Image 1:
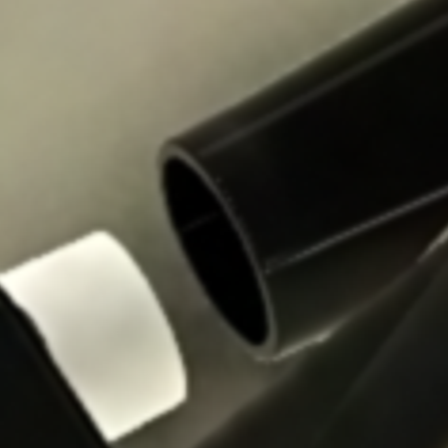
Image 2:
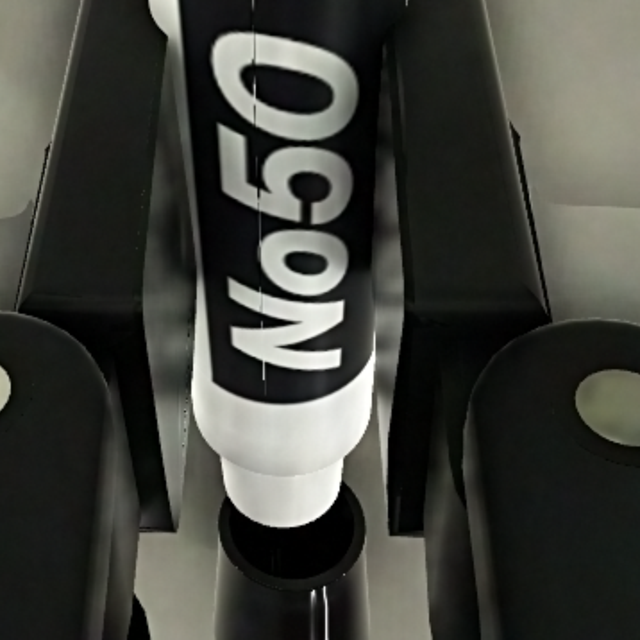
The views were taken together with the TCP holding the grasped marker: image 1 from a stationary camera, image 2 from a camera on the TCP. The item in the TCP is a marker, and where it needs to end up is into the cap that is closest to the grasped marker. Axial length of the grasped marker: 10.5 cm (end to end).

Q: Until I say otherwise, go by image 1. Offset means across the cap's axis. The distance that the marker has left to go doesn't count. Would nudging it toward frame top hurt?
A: No

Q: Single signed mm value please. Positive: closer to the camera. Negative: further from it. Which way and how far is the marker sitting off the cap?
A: -0.8

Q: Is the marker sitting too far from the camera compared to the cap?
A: Yes

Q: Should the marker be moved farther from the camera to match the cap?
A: No
